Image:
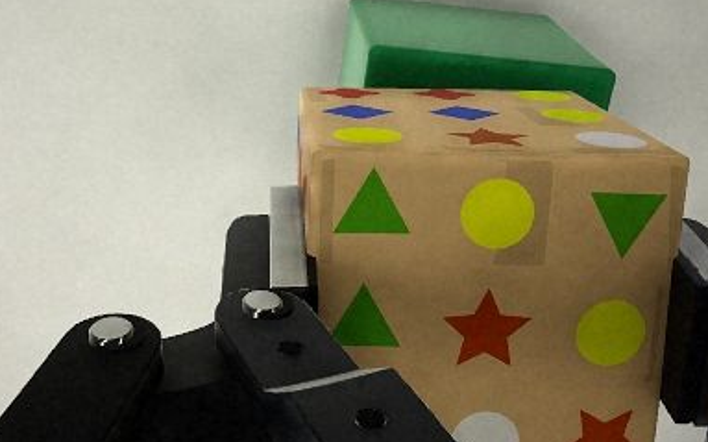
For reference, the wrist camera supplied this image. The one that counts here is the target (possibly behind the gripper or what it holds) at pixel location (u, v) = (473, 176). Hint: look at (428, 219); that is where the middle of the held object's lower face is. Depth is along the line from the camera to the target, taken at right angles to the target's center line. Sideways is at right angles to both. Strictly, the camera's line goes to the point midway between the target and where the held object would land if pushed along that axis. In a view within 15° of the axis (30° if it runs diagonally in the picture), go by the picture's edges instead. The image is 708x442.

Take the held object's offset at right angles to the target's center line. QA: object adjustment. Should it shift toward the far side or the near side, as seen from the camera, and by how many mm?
Near side, 2 mm

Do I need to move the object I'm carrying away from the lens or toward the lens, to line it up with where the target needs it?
I need to move it toward the lens.

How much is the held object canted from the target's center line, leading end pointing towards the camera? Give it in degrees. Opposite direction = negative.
-7

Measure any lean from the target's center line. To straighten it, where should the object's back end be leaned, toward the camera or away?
It should be leaned away from the camera.

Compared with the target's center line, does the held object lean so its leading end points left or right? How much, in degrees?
Left, 3°

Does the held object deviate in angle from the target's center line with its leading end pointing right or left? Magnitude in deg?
Left, 3°

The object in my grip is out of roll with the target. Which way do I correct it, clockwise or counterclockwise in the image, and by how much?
Clockwise, by 5°.

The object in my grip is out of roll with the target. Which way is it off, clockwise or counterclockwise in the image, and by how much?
Counterclockwise, by 5°.

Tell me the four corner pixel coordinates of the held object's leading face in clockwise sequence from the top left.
(299, 84), (572, 90), (547, 345), (291, 341)

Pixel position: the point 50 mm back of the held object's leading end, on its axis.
(483, 320)

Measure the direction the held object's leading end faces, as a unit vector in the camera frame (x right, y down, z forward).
[-0.02, -0.24, 0.97]

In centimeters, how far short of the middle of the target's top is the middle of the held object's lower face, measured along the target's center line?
0.7 cm

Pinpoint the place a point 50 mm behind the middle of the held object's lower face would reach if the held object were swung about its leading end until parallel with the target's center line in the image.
(480, 362)

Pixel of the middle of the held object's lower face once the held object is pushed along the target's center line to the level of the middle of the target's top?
(422, 205)
